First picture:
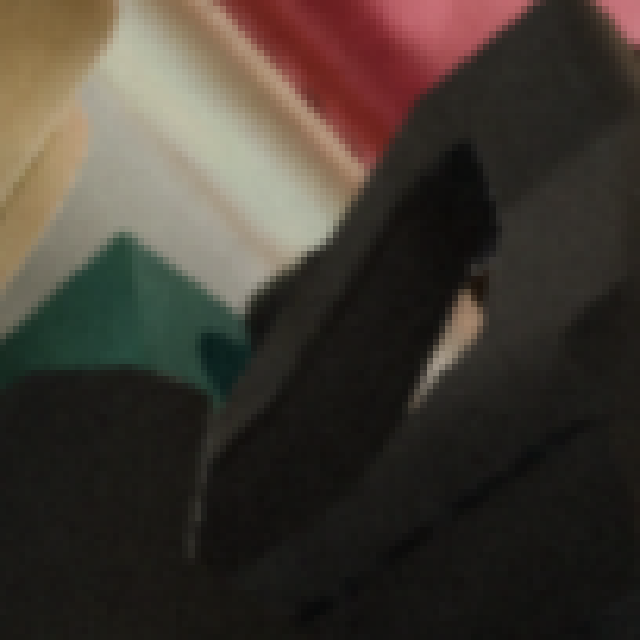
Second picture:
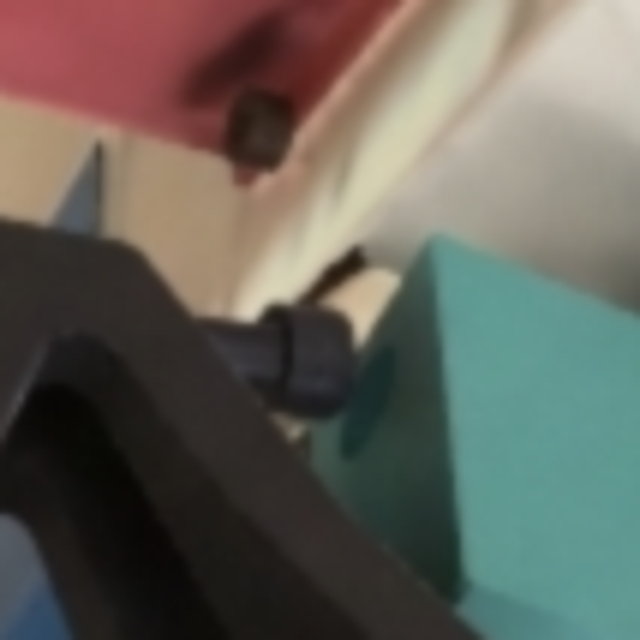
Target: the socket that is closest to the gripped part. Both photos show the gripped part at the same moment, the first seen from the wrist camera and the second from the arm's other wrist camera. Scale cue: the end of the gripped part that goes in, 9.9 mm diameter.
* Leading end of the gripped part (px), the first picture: (297, 348)
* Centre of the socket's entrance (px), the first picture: (253, 392)
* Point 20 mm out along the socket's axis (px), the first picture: (465, 208)
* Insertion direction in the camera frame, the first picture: [-0.71, 0.63, 0.31]
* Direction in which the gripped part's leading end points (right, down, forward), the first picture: [-0.66, 0.49, 0.57]
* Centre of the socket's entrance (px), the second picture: (366, 402)
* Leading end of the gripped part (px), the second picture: (332, 365)
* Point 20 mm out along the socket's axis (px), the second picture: (154, 318)
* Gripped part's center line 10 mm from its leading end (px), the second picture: (226, 352)
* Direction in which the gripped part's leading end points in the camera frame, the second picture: [0.93, 0.12, 0.36]
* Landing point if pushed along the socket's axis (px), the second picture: (371, 380)
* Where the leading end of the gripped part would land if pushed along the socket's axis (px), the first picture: (258, 381)
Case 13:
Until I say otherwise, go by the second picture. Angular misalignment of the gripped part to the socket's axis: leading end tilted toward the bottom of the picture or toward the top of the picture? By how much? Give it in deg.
Up, 13°
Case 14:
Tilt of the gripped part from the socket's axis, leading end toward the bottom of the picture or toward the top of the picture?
Up
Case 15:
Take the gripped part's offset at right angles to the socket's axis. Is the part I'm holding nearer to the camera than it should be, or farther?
It's farther than it should be.
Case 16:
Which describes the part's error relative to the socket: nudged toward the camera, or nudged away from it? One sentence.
It's nudged away from the camera.
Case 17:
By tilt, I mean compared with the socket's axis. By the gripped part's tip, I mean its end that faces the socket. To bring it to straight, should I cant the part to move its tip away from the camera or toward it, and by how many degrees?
Tip toward the camera, 11°
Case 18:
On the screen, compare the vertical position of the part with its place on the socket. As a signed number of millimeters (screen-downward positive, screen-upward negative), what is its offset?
-1.8 mm
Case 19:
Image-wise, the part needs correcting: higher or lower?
Lower
